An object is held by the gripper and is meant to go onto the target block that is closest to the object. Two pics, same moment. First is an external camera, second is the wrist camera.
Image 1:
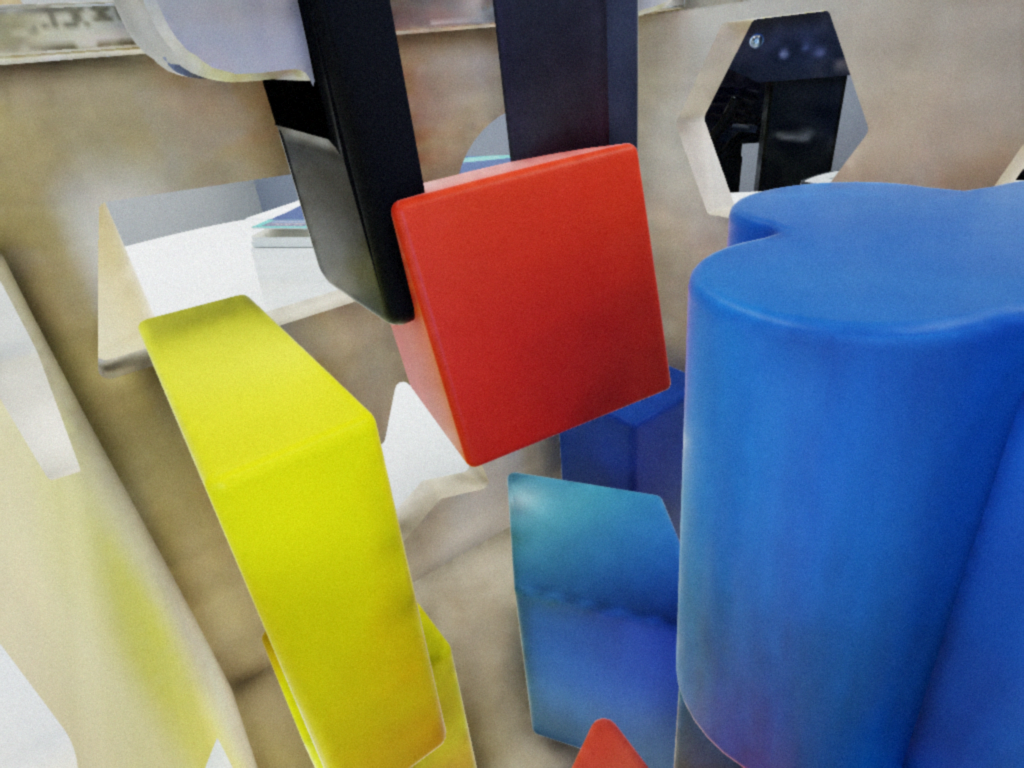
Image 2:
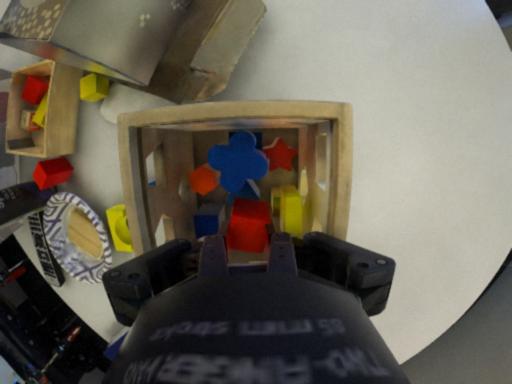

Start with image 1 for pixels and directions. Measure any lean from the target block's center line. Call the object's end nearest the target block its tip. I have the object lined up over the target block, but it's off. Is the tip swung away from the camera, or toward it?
Toward the camera.
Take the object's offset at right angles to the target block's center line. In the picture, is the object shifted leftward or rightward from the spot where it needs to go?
It's shifted leftward.
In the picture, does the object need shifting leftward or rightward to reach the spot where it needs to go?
It needs shifting rightward.
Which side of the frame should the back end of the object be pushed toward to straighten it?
Right
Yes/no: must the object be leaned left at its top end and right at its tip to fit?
no
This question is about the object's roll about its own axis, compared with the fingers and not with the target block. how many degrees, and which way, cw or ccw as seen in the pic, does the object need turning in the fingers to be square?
13° ccw
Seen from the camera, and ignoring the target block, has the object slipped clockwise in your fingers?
Yes
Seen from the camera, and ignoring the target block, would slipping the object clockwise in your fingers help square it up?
No
